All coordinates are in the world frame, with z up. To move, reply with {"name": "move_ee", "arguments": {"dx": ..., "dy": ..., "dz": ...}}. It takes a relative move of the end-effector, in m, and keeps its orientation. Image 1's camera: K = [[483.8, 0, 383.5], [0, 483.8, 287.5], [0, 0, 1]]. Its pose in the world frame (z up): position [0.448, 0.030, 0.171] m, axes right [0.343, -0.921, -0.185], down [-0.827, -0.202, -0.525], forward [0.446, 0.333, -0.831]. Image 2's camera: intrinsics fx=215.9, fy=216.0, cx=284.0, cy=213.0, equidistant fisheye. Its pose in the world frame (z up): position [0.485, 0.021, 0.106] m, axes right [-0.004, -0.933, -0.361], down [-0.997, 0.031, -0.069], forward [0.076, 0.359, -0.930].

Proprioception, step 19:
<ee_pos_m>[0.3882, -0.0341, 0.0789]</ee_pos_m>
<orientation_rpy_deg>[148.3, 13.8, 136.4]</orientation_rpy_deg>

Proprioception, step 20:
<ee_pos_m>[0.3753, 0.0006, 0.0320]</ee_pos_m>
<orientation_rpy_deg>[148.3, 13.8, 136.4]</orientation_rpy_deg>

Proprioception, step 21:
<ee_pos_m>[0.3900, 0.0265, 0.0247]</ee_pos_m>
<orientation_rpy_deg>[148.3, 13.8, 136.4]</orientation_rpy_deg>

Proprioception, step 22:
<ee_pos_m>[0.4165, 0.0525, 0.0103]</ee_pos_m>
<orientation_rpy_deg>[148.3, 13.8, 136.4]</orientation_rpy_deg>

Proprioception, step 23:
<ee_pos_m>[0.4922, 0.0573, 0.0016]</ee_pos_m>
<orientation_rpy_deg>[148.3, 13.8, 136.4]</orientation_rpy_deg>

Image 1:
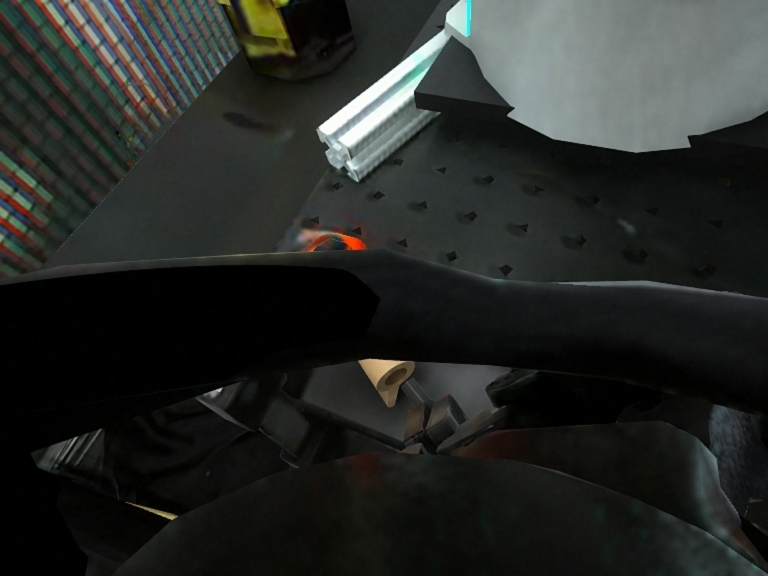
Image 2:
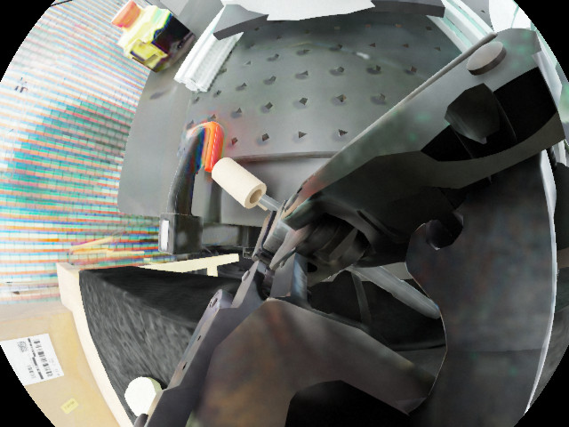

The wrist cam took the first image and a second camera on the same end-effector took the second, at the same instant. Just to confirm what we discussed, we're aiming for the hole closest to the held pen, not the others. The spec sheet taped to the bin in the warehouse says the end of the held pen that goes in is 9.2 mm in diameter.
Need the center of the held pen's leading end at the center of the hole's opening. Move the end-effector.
{"name": "move_ee", "arguments": {"dx": 0.0020, "dy": 0.0059, "dz": -0.0034}}
